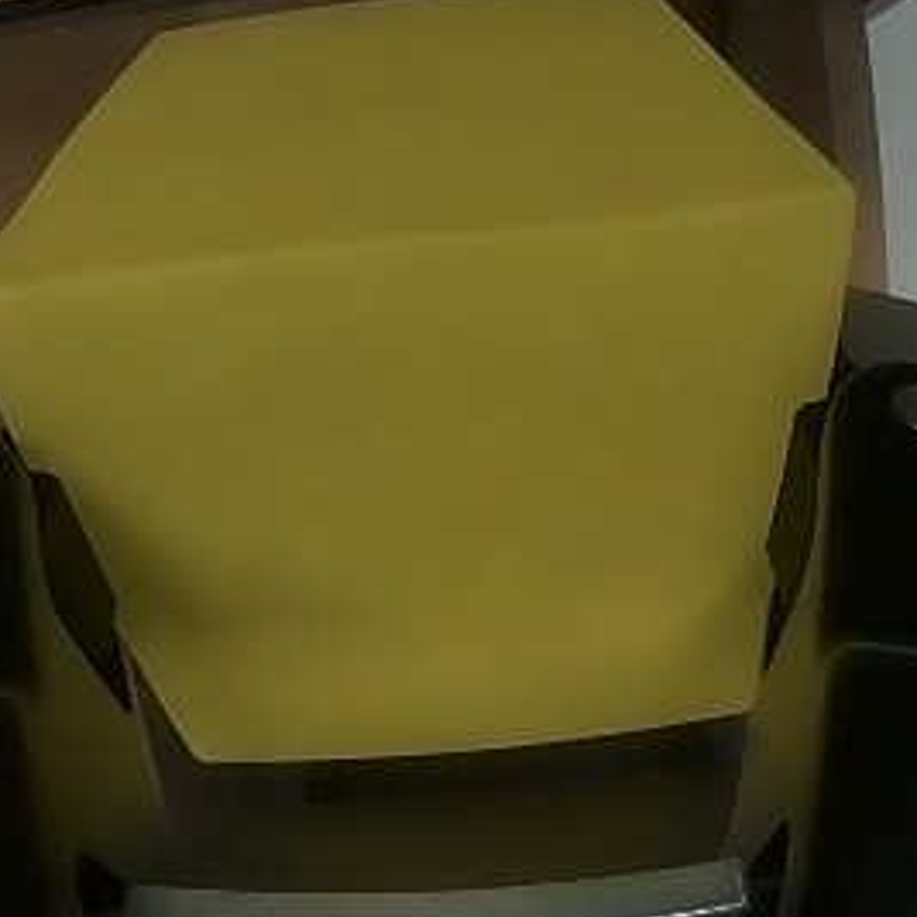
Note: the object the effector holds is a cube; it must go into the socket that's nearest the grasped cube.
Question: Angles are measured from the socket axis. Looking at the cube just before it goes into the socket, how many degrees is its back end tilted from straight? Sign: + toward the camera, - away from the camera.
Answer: +7°
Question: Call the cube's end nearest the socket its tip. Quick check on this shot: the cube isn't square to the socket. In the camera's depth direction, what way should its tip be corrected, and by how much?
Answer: Toward the camera, 7°
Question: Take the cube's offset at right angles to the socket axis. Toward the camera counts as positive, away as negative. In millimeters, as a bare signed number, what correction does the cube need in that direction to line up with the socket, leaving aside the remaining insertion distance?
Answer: -1.6
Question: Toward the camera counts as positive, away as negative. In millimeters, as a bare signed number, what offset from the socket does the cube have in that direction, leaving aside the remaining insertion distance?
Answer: 1.6
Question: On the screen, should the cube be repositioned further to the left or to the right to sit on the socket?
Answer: It should be repositioned further to the right.
